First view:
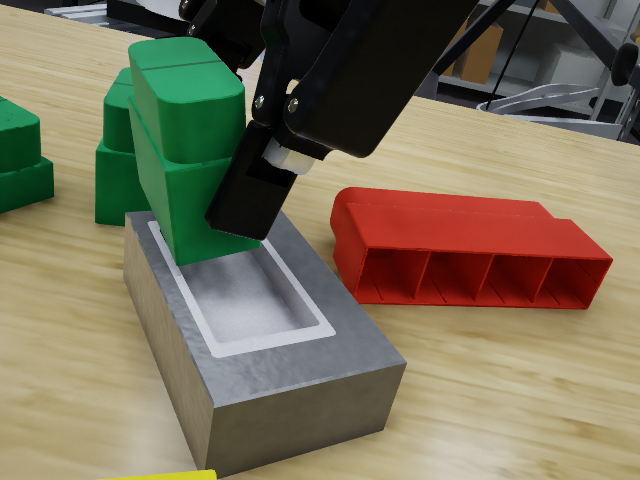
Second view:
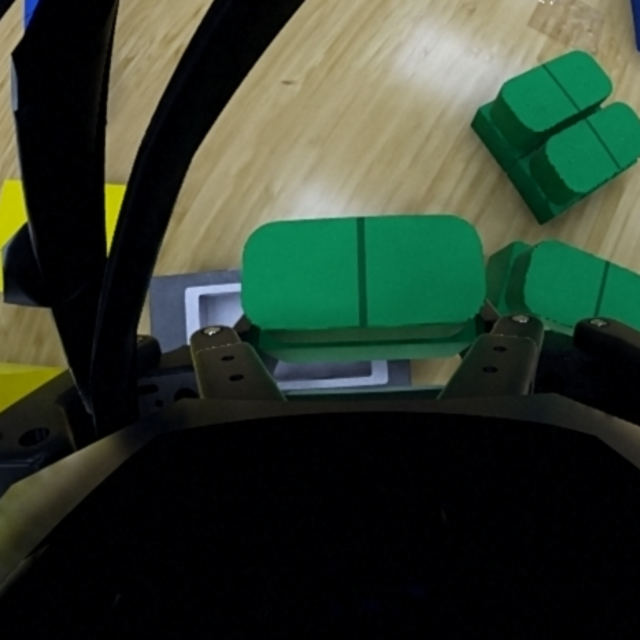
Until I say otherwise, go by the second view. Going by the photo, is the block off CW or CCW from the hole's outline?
It's off 1.9° CW.
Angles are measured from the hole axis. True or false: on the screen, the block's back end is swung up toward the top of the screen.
True
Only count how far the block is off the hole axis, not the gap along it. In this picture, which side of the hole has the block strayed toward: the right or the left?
It has strayed toward the right.
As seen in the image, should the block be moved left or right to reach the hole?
Left
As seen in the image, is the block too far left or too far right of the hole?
Too far right
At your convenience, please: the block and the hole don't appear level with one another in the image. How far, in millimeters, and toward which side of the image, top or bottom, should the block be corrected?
Toward the bottom, 6 mm
